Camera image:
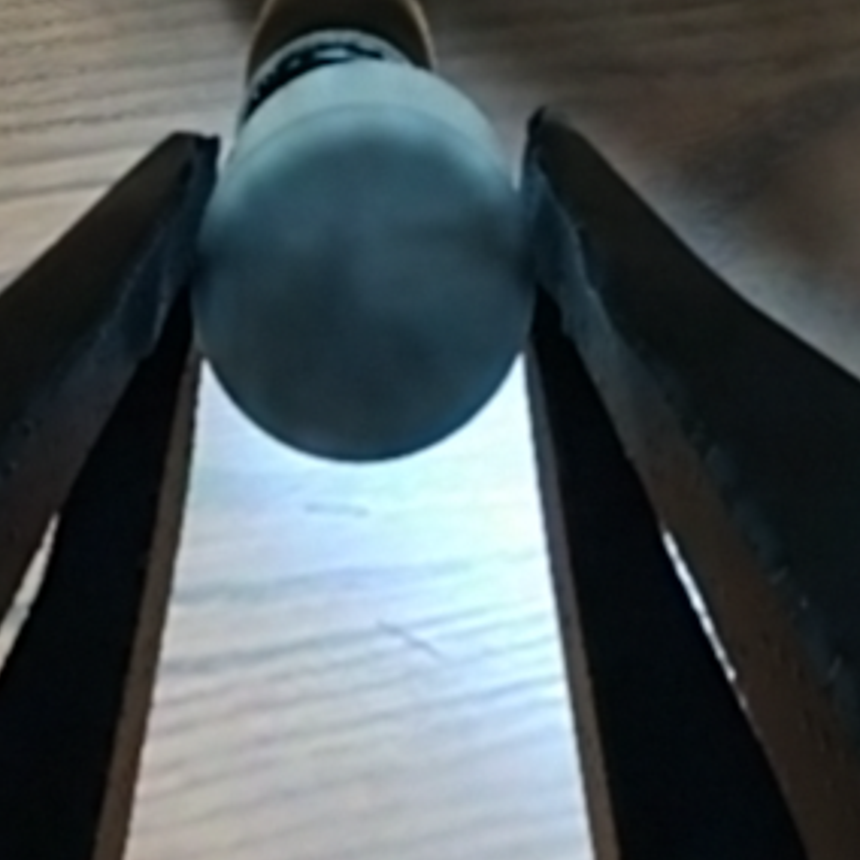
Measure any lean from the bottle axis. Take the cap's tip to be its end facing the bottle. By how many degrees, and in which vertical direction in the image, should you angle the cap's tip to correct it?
7° down
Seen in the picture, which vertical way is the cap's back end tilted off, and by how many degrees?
Down, 7°
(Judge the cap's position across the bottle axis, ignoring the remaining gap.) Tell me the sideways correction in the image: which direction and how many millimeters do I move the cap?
Left, 5.3 mm
